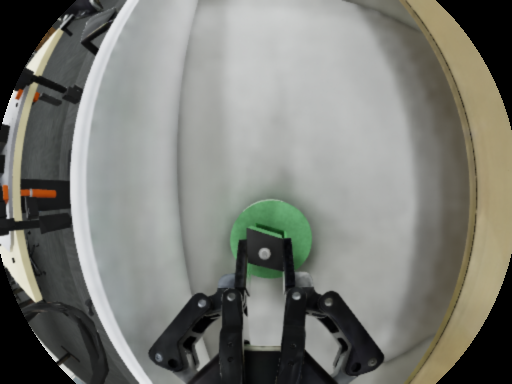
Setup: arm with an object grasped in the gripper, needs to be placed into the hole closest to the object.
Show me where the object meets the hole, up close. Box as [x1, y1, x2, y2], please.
[210, 190, 310, 290]
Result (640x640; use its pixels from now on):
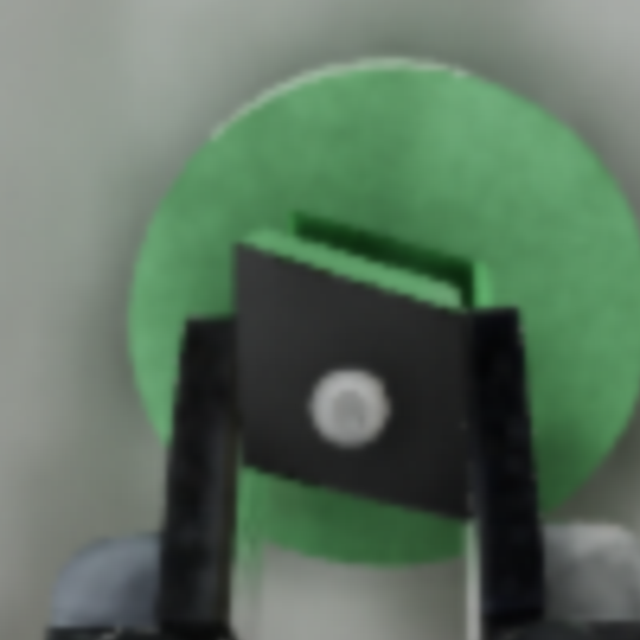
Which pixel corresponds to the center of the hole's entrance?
[395, 333]
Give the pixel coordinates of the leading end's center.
[364, 349]
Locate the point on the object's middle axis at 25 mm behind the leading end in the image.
[355, 387]
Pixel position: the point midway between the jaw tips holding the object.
[360, 356]
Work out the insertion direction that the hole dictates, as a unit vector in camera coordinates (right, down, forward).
[0.03, -0.01, 1.00]
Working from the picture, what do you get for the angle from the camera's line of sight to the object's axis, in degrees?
10°
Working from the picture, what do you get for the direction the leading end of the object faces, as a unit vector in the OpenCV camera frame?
[0.10, 0.12, 0.99]
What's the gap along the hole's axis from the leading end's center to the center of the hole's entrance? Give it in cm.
Can't tell exactly from this far: probably 0.6 to 2.2 cm. A closer look would settle it.
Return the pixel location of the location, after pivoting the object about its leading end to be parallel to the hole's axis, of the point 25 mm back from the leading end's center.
[372, 417]
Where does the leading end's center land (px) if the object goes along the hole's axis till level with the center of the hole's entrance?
[362, 328]
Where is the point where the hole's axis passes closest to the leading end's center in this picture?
[399, 354]
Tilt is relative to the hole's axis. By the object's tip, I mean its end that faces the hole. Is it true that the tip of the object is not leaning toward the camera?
Yes
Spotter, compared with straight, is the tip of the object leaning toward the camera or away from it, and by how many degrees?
Away from the camera, 8°
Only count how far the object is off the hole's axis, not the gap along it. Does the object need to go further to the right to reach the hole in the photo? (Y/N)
Y
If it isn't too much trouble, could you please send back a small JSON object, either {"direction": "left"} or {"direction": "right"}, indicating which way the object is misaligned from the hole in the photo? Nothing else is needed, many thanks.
{"direction": "left"}
